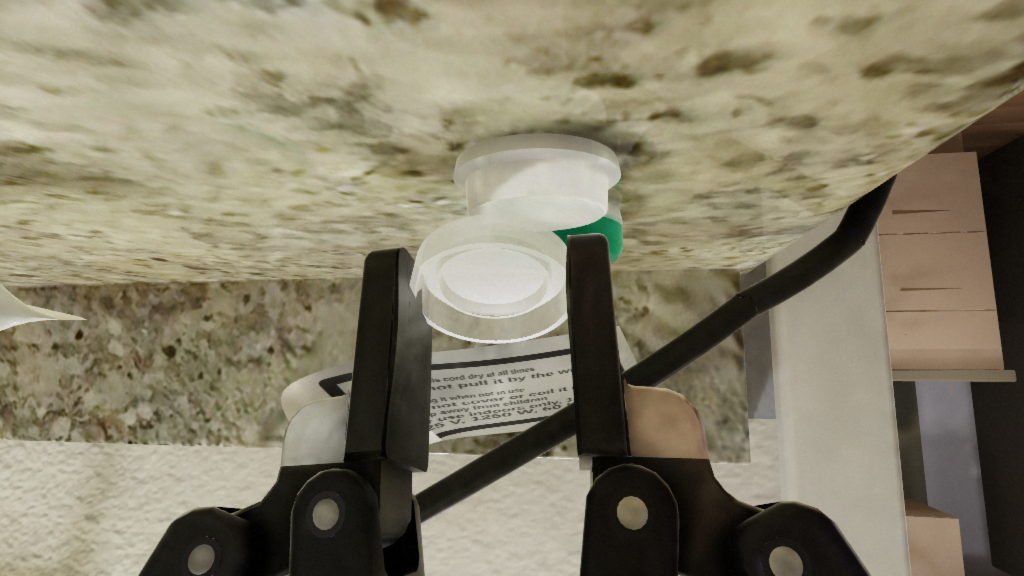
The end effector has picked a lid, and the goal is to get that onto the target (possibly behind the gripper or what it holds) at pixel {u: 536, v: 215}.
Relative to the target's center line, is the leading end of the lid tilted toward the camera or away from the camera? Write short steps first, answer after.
If it were straight, the lid would be seen about 80° from end-on
It's seen about 52° from end-on
Its tail end leans 80 - 52 = 28° toward the camera, so its leading end points away from the camera
Answer: away
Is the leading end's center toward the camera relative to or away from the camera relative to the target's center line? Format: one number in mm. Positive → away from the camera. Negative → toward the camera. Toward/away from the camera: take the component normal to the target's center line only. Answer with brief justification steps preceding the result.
Leading end at (494, 269), target at (536, 215)
Gap along the axis ≈ 10.0 mm
Pushed straight on, it lands at (494, 220)
Its miss has a component of 4.9 px away from the camera
Scale that way ≈ 1.41 px/mm
Offset = 4.9 / 1.41 = 3.5 mm
Answer: 3.5
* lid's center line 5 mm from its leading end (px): (493, 290)
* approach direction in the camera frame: [0.01, -0.99, 0.15]
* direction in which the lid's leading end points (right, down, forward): [0.01, -0.81, 0.59]
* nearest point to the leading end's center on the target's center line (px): (536, 266)
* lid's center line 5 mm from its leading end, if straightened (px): (493, 294)
